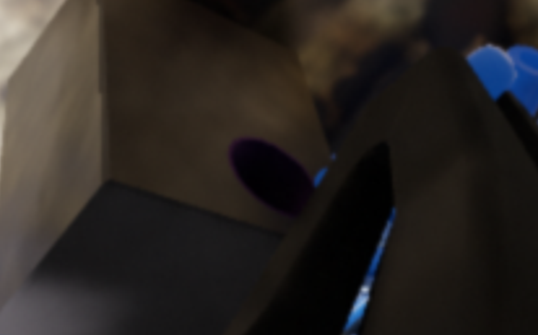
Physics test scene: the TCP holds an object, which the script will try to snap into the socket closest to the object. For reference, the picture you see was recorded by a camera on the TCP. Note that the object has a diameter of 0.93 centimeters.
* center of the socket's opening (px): [275, 176]
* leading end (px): [343, 201]
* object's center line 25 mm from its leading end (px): [486, 74]
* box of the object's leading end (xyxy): [314, 170, 371, 232]
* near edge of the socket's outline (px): [255, 195]
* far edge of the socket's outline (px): [293, 159]
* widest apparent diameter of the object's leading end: 75 px
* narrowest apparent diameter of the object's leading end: 39 px
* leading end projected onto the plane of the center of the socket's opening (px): [329, 217]
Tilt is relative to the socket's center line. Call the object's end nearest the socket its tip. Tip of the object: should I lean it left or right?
Right.
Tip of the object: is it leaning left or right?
Left.
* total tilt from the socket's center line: 5.6°
